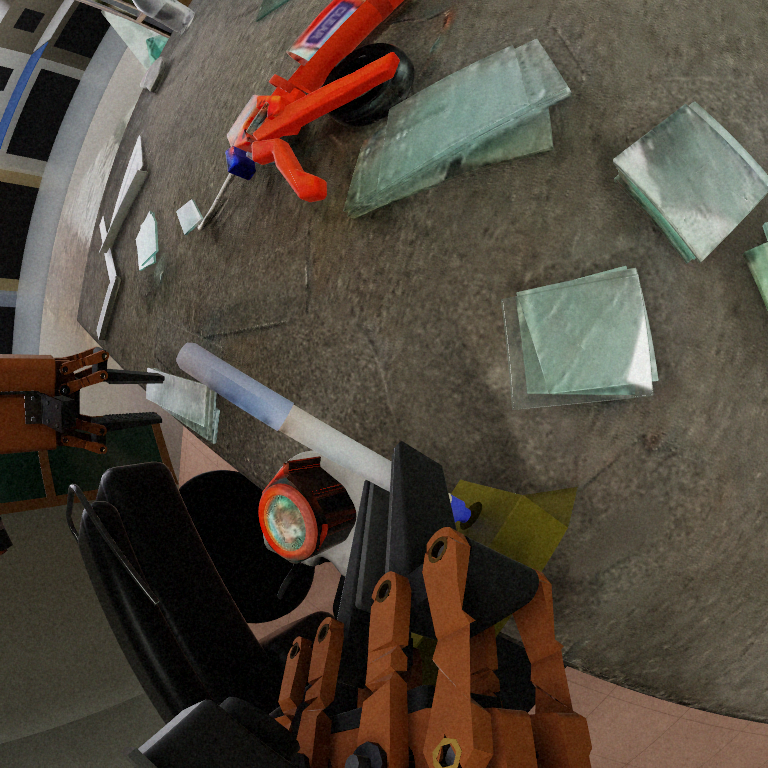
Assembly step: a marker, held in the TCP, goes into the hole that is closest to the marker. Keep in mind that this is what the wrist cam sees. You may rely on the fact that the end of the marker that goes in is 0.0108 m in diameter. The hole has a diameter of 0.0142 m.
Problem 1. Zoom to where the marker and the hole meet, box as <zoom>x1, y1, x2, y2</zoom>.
<zoom>420, 490, 520, 590</zoom>
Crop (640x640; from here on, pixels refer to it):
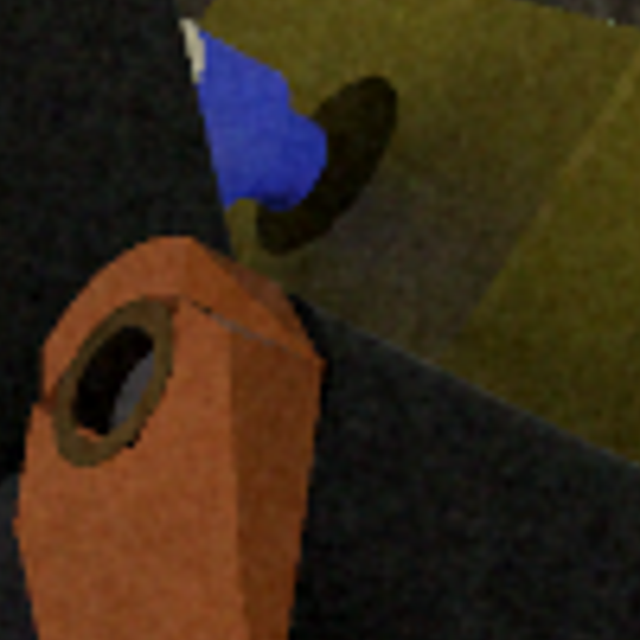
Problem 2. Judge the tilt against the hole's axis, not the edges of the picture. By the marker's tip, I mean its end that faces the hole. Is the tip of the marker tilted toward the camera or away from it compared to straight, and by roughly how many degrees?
Away from the camera, 10°
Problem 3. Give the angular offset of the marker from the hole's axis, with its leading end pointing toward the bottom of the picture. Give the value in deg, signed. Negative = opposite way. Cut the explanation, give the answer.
-6
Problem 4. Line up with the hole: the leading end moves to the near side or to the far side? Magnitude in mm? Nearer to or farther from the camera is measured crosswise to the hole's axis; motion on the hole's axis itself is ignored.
near side, 0.9 mm
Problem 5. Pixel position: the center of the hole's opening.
[325, 164]
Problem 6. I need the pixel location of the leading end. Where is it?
[293, 166]
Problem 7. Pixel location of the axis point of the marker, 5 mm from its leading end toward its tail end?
[239, 139]
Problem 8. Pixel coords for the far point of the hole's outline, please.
[289, 140]
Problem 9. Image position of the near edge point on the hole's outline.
[364, 189]
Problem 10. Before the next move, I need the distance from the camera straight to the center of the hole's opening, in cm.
17.0 cm
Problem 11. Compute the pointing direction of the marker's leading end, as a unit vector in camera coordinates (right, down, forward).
[0.82, 0.52, 0.25]
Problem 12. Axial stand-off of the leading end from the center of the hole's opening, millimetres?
1.5 mm
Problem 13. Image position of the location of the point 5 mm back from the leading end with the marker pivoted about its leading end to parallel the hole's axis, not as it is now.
[238, 129]
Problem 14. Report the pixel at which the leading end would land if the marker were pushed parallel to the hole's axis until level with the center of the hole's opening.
[309, 177]
